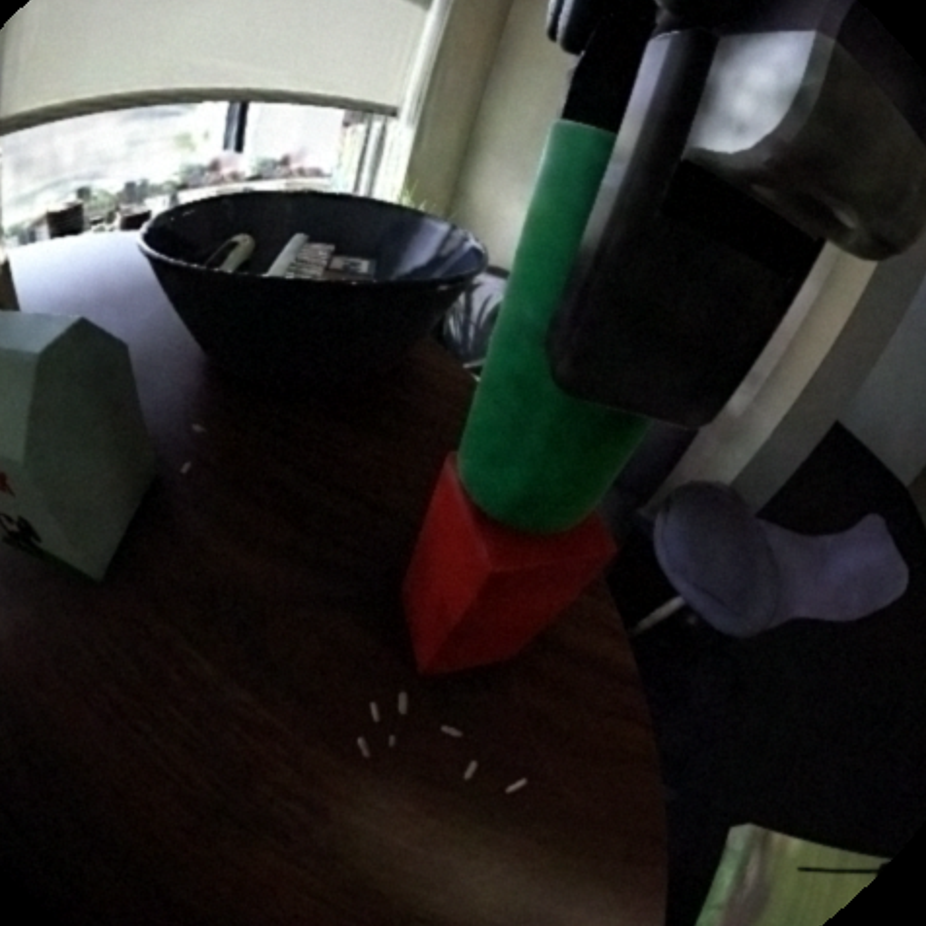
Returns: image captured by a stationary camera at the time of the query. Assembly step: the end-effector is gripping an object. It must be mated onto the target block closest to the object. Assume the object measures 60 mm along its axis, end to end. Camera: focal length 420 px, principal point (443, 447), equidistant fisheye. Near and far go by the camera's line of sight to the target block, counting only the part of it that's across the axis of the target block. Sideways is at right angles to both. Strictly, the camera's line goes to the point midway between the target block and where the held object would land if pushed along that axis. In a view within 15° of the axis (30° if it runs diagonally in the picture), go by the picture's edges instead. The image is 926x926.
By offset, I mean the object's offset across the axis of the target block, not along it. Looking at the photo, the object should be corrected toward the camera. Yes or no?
Yes

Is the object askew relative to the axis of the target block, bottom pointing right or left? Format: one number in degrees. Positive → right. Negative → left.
1.8

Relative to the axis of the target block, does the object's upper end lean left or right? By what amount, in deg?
left, 1.8°

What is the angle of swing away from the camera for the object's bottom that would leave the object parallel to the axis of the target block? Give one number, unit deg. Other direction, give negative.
-6.7

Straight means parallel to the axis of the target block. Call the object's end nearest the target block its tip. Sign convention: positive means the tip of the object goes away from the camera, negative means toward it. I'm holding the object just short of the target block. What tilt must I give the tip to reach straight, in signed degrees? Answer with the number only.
-6.7
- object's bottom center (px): (528, 472)
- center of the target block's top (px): (534, 500)
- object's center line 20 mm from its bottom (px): (564, 393)
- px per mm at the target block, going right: 5.0
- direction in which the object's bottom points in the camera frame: [-0.15, 0.67, 0.72]
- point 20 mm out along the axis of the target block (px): (578, 423)
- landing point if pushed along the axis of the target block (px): (521, 485)
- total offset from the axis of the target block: 4.3 mm
